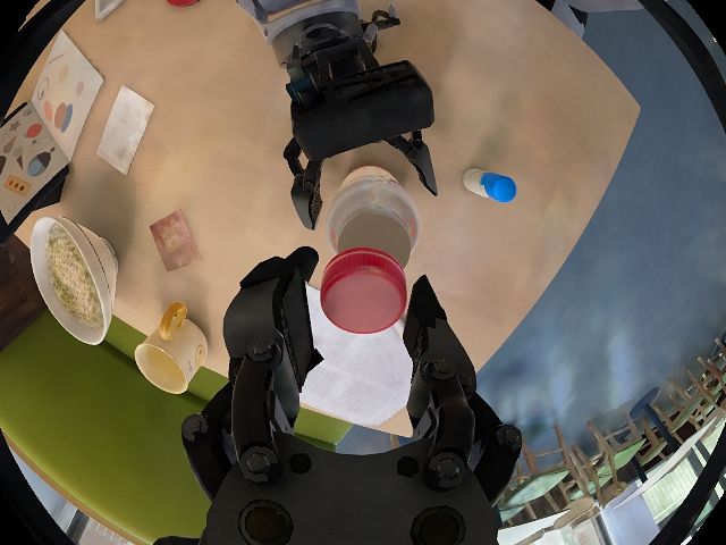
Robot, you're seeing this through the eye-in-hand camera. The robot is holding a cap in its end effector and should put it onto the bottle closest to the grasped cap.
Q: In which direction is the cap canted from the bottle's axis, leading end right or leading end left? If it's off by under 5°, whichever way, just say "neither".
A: neither
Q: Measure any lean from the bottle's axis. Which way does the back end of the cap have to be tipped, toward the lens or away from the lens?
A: Toward the lens
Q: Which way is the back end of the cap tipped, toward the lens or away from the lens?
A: Away from the lens
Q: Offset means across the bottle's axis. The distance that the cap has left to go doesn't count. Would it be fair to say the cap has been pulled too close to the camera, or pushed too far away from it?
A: pushed
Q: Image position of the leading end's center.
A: x=363, y=282
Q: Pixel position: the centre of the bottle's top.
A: x=374, y=250
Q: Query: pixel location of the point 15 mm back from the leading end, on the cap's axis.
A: x=363, y=301
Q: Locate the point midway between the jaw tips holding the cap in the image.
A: x=363, y=286
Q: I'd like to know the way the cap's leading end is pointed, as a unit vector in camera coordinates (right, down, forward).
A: [0.02, -0.55, 0.84]
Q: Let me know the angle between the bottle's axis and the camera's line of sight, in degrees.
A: 20.2°
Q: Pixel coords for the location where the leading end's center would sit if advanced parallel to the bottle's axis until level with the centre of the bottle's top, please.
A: x=363, y=275
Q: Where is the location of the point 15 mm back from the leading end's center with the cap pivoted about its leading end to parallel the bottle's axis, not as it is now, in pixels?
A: x=363, y=297
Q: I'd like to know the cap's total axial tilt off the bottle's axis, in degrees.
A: 8.8°
